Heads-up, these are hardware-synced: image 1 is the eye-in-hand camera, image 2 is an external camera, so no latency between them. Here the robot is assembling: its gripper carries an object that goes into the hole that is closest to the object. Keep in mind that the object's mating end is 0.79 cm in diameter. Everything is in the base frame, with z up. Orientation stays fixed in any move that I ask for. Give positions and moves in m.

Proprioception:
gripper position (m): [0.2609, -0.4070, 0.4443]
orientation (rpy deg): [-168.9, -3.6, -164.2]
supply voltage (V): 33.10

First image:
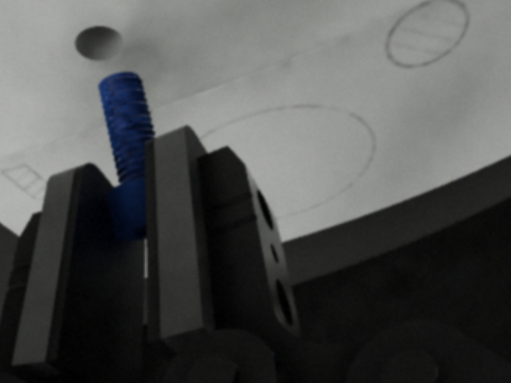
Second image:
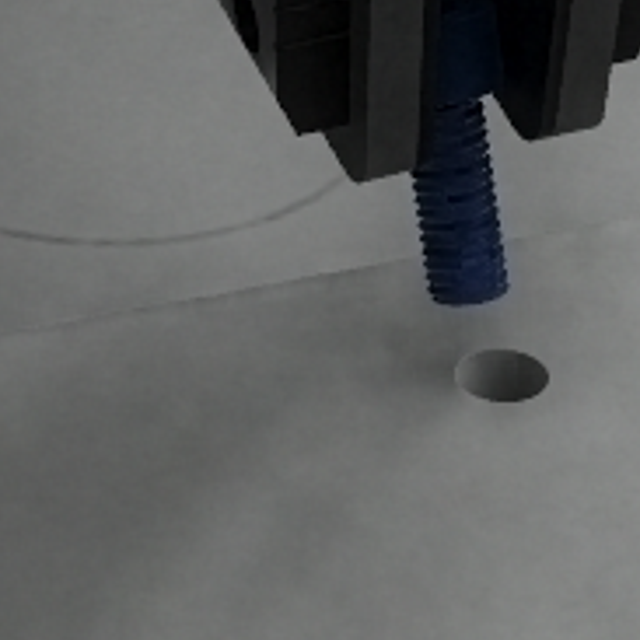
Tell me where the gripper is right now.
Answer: [0.2609, -0.4070, 0.4443]
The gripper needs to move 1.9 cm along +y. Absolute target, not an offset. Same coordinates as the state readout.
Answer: [0.2609, -0.3880, 0.4443]
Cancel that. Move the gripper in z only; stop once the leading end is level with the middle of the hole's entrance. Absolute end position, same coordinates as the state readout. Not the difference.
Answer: [0.2609, -0.4070, 0.4364]
